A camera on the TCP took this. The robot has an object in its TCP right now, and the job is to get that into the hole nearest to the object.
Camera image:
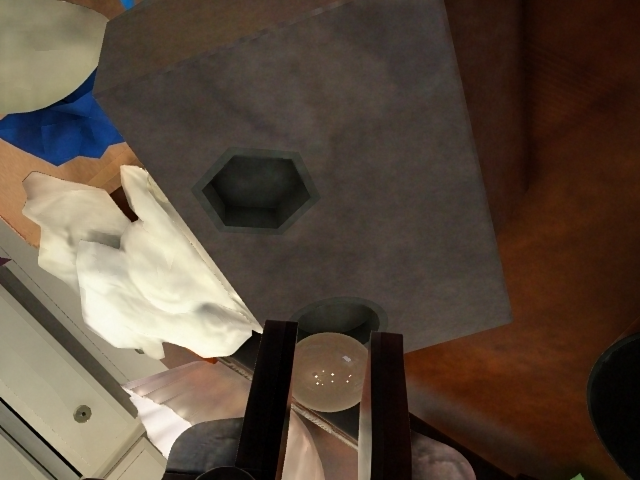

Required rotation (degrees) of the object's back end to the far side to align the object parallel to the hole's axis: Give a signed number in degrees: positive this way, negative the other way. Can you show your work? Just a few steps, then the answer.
If it were straight, the object would be seen about 57° from end-on
It's seen about 41° from end-on
Its back end leans 57 - 41 = 16° to the near side, so its leading end points to the far side
Answer: 16
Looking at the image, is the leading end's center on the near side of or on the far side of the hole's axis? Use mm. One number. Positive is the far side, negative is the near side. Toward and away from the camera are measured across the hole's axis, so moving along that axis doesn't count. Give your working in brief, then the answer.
Leading end at (329, 359), hole at (336, 329)
Gap along the axis ≈ 14.2 mm
Pushed straight in, it lands at (322, 308)
Its miss has a component of 22.1 px to the near side
Scale that way ≈ 2.46 px/mm
Offset = 22.1 / 2.46 = 9.0 mm
Answer: -9.0
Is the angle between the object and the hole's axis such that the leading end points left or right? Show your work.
Leading end at (329, 359)
10 mm back along its center line: (328, 391)
If it were straight, that would be at (335, 399)
The difference has a component of 6.2 px left
At about 4.76 px/mm, that's 6.2 / 4.76 = 1.3 mm
Its back end leans asin(1.3 / 10) = 7° that way, so its leading end points right
Answer: right
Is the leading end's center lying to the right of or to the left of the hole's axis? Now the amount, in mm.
left, 2.5 mm
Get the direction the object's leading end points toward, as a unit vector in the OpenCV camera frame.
[0.05, -0.51, 0.86]
